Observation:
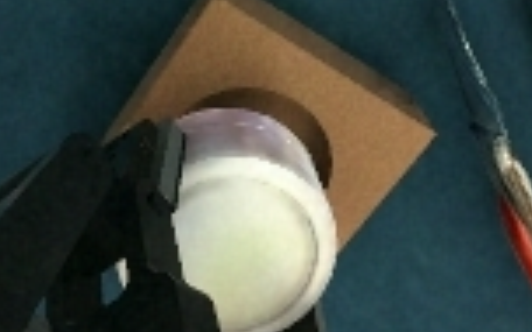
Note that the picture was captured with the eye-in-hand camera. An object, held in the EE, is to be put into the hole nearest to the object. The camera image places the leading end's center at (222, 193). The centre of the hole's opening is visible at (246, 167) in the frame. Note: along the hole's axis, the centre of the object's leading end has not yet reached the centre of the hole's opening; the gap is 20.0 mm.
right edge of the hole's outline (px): (332, 164)
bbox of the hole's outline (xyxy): [159, 87, 332, 240]
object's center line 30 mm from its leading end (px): (228, 255)
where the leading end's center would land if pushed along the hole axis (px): (223, 159)
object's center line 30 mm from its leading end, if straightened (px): (221, 259)
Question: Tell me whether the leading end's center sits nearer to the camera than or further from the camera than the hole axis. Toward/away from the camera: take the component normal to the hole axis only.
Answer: nearer
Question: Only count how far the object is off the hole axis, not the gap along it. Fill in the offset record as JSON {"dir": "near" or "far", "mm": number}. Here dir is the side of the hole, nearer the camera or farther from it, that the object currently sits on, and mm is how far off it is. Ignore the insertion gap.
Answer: {"dir": "near", "mm": 3.2}
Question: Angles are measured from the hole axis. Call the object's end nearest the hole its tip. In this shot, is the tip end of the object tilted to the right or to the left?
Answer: It's tilted to the left.
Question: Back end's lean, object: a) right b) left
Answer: a
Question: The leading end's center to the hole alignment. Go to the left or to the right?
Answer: right
